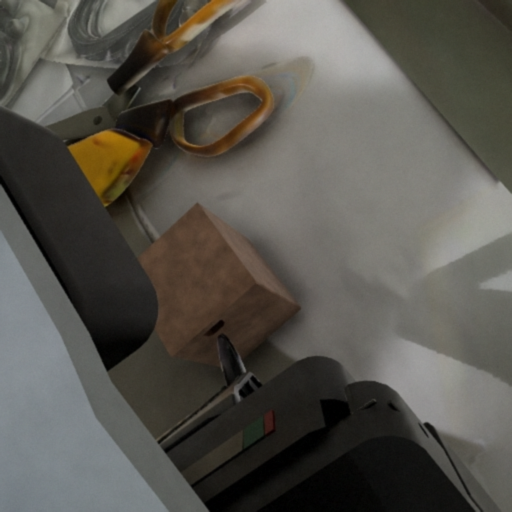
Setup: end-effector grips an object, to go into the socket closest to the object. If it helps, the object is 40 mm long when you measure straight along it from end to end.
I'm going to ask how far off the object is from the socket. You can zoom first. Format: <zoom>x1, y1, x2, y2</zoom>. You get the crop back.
<zoom>180, 300, 280, 400</zoom>
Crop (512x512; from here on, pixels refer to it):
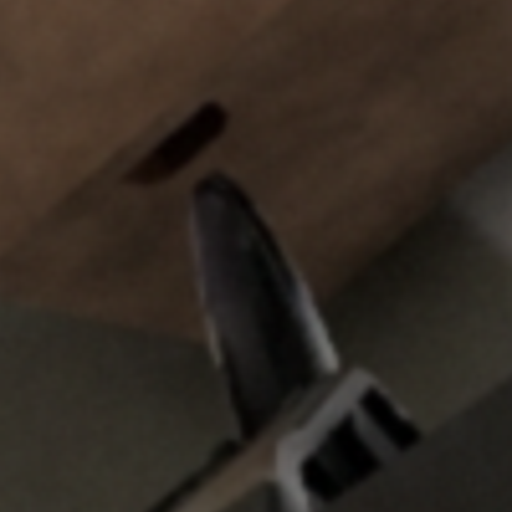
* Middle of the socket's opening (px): [180, 147]
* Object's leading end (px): [220, 187]
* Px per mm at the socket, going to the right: 14.8
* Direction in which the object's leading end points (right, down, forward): [-0.32, -0.69, 0.65]
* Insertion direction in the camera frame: [-0.54, -0.70, 0.47]
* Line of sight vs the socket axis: 66°
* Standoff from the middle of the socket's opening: 0.3 cm
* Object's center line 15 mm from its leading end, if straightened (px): [335, 361]
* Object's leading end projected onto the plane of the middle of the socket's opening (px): [200, 156]
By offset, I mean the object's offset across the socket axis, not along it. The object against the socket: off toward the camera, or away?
away
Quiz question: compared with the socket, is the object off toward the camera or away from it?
Away from it
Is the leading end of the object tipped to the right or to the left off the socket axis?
Right
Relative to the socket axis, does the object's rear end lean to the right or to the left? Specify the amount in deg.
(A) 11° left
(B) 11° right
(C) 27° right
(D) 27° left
A
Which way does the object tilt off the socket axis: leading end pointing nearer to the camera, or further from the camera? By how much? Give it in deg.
Further, 12°
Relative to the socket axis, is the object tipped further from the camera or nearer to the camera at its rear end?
Nearer
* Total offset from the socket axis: 0.3 cm
